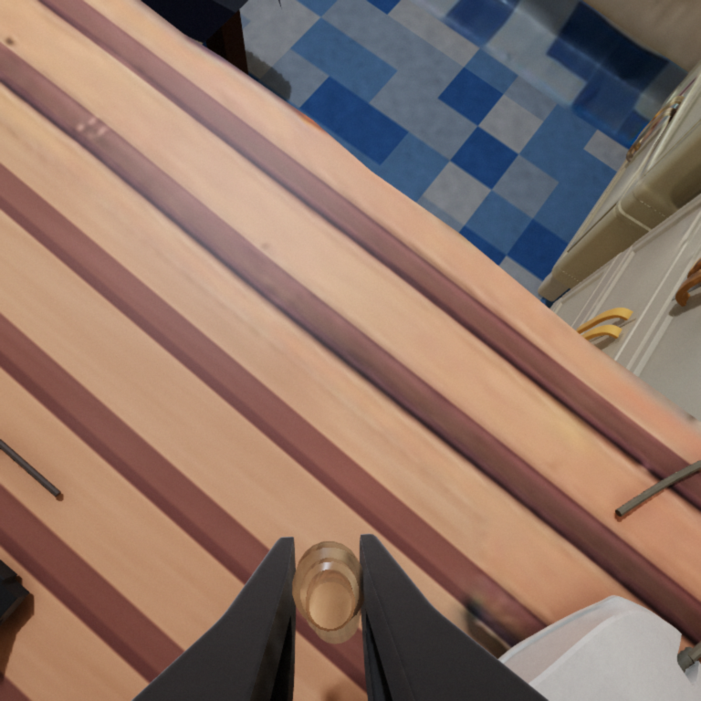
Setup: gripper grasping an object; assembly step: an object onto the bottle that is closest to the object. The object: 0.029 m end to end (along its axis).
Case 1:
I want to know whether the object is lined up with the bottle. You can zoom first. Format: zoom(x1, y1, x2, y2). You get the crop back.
zoom(220, 440, 480, 700)
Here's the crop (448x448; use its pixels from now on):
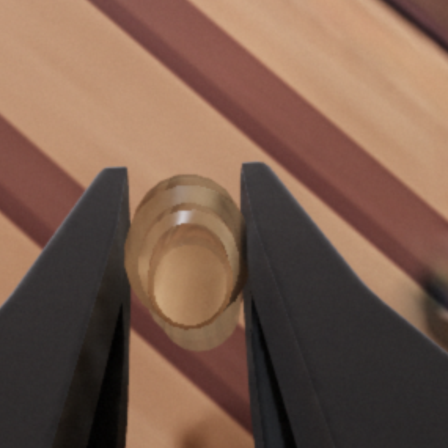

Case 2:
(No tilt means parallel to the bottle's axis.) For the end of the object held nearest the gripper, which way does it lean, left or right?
left

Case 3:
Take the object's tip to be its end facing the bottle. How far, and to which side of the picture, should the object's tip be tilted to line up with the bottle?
2° to the left

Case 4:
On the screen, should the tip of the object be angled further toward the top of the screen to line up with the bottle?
Yes

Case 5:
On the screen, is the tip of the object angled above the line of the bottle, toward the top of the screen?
No

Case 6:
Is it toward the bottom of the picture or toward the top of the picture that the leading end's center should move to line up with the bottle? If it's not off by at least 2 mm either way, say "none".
down

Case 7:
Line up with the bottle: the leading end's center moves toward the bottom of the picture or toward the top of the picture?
down

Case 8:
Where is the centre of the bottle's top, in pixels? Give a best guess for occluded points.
(199, 305)

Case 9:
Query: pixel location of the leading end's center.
(187, 234)

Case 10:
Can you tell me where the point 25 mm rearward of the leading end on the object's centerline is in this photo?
(189, 275)

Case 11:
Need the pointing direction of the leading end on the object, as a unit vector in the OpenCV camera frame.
[-0.05, 0.26, 0.96]

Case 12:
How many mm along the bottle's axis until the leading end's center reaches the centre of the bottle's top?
Unclear when looking along the axis: probably 0 to 8 mm. A side view would help.

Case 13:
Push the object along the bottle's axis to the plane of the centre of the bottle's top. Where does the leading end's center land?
(185, 226)

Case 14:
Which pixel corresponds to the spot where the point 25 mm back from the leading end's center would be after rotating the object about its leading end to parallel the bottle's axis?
(199, 283)
